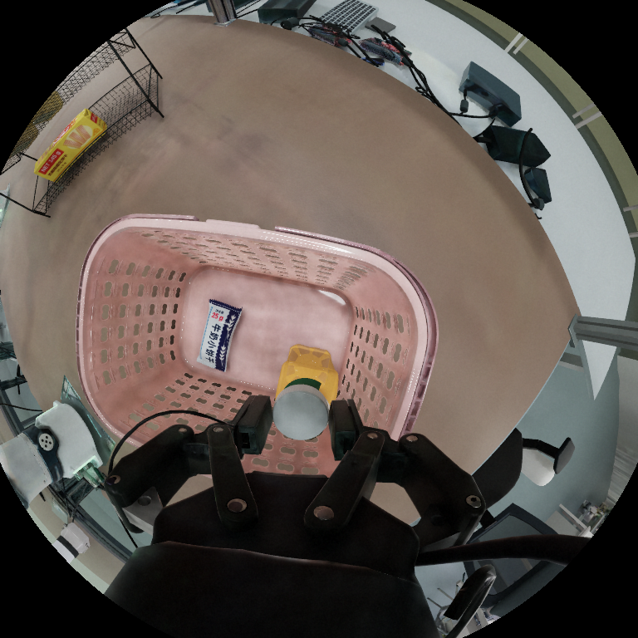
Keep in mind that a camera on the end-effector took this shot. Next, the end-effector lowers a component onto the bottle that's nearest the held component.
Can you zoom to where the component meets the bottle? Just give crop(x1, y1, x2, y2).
crop(240, 340, 380, 480)
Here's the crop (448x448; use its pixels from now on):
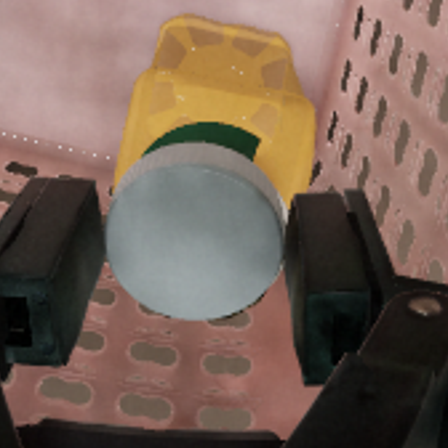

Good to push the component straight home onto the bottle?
No. Move the component 3.0 mm to the right and 12.2 mm away from the viewer. Then push it straight on.

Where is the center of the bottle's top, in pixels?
[205, 263]

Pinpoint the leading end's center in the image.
[196, 222]

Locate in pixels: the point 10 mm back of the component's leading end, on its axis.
[193, 241]

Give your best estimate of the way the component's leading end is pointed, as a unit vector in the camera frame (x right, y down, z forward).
[-0.02, -0.05, 1.00]

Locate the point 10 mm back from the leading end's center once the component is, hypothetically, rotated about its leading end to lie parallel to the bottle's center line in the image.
[193, 242]

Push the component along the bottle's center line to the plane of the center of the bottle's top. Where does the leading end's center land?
[196, 216]
